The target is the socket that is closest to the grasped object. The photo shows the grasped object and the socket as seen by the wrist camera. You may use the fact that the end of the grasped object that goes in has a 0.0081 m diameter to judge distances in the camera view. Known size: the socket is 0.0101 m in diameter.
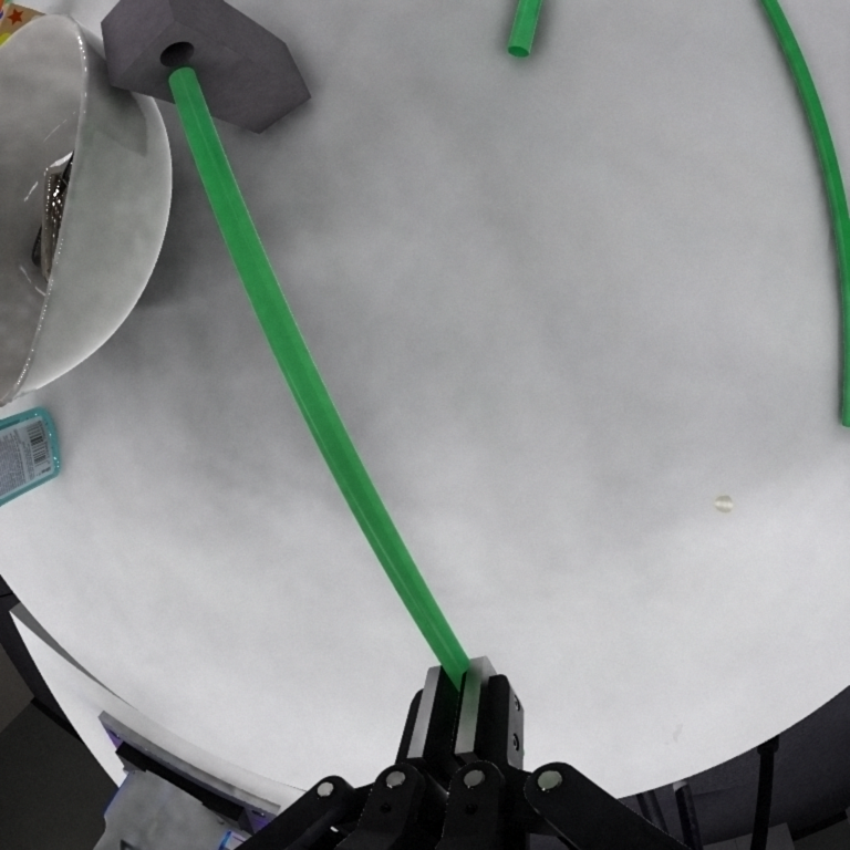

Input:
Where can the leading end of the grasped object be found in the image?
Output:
(181, 77)

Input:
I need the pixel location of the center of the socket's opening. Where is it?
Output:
(177, 54)

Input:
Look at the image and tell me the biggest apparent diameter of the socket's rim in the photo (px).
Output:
36

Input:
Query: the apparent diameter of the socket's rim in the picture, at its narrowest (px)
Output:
22

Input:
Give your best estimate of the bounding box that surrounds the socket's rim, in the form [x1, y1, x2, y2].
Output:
[159, 41, 194, 67]

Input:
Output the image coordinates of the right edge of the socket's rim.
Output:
(194, 47)

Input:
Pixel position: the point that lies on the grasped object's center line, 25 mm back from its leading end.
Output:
(201, 132)

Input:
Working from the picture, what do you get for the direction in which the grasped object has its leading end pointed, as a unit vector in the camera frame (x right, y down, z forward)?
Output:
[-0.42, -0.89, -0.17]

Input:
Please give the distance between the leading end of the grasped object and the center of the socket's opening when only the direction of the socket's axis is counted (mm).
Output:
2

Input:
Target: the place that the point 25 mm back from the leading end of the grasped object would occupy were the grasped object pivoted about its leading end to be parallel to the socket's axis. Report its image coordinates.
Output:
(200, 134)

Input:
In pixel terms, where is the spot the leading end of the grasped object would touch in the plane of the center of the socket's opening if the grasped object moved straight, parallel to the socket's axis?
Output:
(180, 72)

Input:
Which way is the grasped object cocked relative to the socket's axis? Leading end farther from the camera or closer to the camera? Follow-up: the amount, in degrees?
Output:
1.6 degrees farther

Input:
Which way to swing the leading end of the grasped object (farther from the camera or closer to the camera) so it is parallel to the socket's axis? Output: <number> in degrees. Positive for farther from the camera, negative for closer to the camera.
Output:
-1.6

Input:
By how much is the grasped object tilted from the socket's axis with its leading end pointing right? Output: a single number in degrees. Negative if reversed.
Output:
-0.6

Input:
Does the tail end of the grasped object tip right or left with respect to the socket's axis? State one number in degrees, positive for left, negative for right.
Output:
-0.6

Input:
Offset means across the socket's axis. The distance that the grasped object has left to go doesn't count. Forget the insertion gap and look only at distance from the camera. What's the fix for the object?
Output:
Move it toward the camera.
